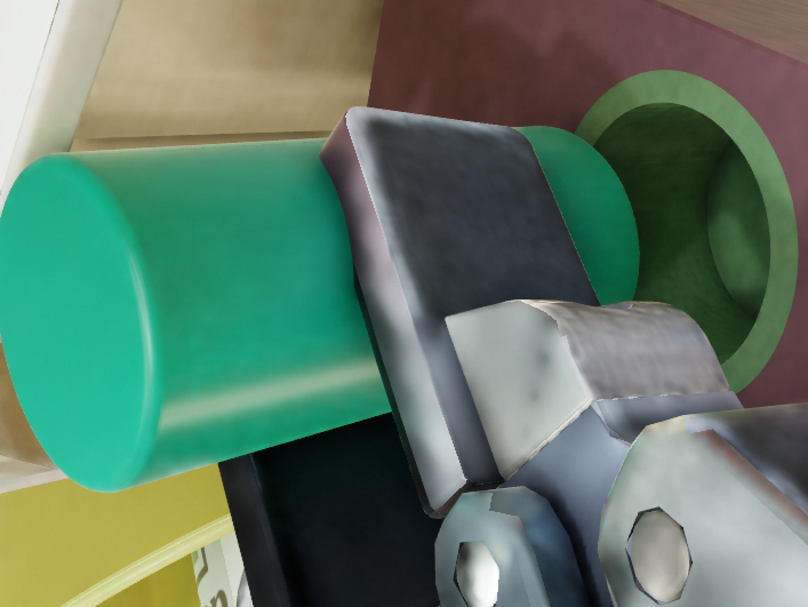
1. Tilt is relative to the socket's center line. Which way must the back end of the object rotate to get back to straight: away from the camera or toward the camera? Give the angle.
Away from the camera, 6.3°
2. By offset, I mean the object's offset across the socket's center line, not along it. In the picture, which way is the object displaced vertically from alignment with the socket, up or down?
Up
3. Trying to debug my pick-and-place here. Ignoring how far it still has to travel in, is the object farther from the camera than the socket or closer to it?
Farther
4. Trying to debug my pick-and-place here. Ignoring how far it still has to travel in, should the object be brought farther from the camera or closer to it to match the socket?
Closer
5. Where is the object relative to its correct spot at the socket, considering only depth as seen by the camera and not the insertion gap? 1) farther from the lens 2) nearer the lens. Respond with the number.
1
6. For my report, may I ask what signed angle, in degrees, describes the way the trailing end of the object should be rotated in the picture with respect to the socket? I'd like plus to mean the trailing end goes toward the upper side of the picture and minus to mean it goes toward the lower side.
+2.8°
